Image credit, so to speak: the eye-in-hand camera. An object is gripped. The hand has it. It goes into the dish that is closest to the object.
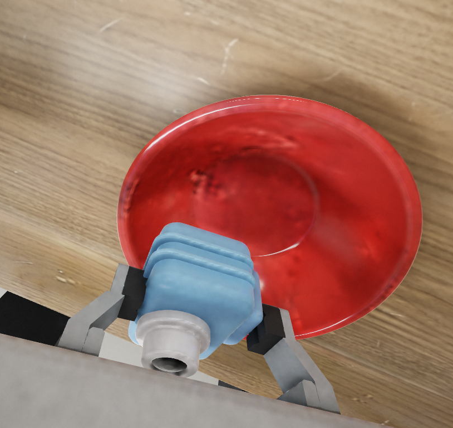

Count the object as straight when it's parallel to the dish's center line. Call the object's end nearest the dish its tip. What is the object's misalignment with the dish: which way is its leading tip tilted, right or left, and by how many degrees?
Left, 6 degrees

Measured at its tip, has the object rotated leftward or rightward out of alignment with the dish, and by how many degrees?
Leftward, 6°

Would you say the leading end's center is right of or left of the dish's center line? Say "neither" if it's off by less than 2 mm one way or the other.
left

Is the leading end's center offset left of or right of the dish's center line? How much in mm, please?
left, 32.1 mm

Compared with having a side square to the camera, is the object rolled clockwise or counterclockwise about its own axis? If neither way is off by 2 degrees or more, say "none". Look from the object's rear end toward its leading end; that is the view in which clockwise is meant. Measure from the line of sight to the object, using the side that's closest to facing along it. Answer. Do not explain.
clockwise

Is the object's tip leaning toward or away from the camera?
It's leaning toward the camera.
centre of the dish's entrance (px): (251, 246)
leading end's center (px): (190, 265)
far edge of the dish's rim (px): (235, 334)
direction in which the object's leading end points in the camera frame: [0.11, -0.67, 0.74]
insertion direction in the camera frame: [0.21, -0.49, 0.84]
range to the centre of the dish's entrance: 18.2 cm
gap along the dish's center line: 23.8 mm
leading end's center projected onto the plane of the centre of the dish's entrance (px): (197, 239)
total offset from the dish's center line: 32.1 mm
